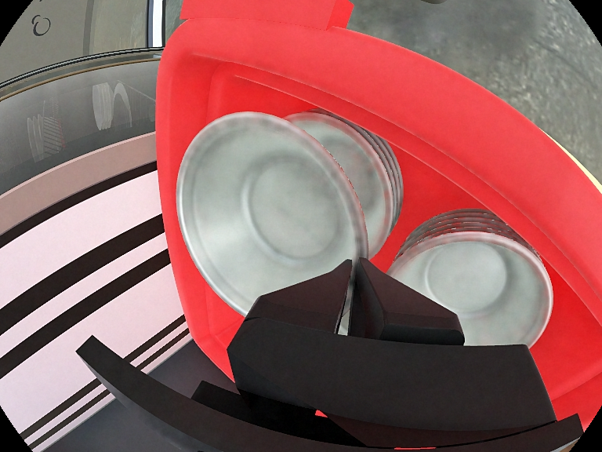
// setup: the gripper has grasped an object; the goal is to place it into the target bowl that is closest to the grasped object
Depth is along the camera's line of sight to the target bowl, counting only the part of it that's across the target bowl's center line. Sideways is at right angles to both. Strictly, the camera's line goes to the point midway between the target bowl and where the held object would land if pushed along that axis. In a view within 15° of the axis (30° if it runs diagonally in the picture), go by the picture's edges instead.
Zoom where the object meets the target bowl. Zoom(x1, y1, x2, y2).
zoom(190, 40, 480, 330)
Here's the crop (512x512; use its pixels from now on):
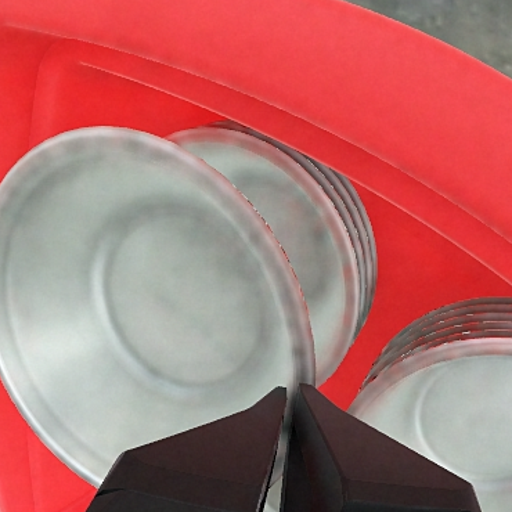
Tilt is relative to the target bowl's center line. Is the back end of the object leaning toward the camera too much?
Yes
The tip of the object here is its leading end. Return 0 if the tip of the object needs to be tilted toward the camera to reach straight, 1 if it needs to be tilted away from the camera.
0
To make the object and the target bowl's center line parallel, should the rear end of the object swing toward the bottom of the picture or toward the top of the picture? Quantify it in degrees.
down, 1°
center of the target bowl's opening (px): (211, 281)
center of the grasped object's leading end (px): (179, 302)
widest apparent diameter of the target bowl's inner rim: 271 px
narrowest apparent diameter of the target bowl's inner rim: 213 px
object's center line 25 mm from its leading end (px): (147, 321)
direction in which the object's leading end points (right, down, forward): [0.47, -0.35, 0.81]
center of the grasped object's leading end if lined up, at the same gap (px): (177, 302)
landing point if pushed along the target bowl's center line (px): (213, 281)
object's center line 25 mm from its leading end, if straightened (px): (142, 325)
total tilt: 10°
